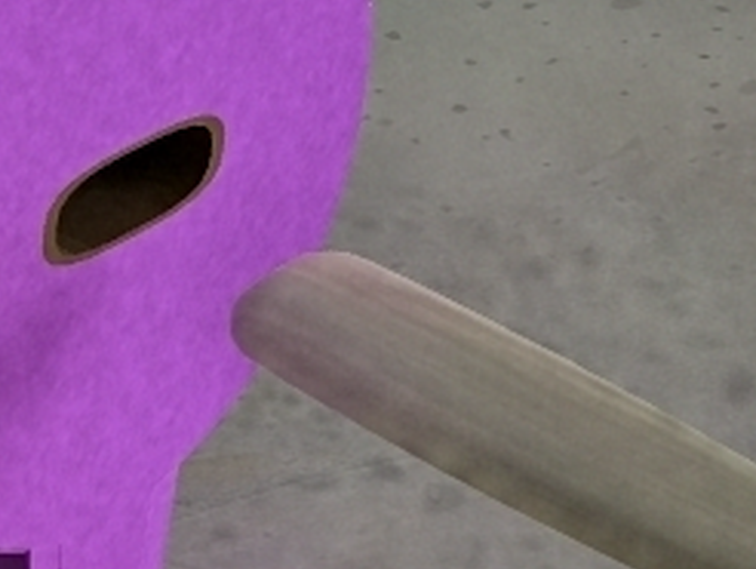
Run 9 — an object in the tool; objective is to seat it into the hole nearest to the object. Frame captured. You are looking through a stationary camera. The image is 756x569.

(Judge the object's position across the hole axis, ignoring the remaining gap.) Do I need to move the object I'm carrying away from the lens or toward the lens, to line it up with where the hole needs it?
I need to move it toward the lens.
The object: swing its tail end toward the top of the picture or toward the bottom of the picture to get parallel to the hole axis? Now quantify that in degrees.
4° up
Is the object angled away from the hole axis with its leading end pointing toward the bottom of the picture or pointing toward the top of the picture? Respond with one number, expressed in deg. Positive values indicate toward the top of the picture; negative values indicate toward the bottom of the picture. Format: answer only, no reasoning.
4
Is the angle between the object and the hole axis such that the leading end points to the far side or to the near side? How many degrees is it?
4° to the near side
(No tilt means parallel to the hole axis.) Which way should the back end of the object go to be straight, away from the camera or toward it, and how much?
Toward the camera, 4 degrees.
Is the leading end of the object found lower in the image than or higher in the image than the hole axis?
lower
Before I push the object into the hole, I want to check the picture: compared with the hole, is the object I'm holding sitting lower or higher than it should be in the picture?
lower
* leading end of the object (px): [266, 286]
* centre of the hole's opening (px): [135, 189]
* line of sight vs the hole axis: 58°
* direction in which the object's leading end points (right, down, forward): [-0.78, -0.45, 0.45]
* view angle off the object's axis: 64°
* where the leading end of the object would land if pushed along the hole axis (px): [137, 227]
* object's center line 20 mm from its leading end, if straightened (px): [443, 366]
